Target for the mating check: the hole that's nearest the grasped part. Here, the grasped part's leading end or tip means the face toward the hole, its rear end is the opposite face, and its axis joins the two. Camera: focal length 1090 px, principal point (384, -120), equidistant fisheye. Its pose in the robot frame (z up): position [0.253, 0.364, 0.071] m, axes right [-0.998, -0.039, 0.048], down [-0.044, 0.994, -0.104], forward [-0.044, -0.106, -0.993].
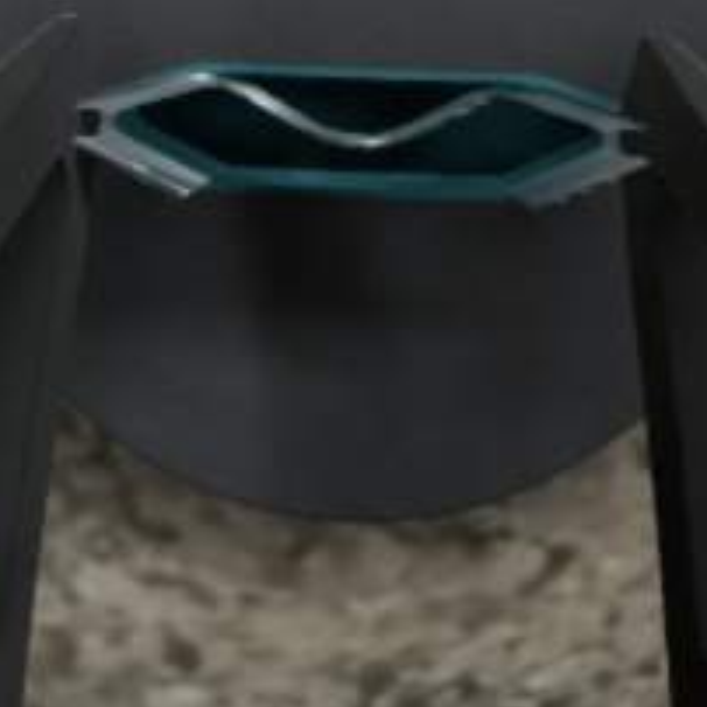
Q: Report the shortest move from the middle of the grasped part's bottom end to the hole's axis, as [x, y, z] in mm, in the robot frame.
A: [-1.5, -0.3, 0.0]

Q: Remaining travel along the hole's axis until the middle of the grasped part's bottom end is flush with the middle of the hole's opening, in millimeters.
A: Hard to tell when looking along the axis: roughly 0 to 6 mm. A side view would help.

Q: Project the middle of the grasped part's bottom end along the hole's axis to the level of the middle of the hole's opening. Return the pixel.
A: (358, 136)

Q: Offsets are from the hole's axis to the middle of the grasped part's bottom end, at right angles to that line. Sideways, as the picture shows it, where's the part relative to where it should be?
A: Too far left

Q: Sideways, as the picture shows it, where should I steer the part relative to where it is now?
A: Further right

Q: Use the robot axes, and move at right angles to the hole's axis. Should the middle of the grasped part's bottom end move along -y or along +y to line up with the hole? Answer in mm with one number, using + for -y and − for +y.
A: +0.3

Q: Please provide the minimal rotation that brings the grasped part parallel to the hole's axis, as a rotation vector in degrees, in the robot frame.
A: [-6, -1, 0]

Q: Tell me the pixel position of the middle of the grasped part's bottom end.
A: (358, 138)

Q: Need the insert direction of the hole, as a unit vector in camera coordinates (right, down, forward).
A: [-0.05, 0.10, 0.99]

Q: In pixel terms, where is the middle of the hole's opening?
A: (370, 134)

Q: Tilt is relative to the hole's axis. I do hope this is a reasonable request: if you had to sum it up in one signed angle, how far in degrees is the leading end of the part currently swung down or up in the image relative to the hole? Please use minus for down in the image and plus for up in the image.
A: -6°

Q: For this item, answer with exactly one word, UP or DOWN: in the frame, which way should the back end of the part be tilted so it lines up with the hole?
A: DOWN
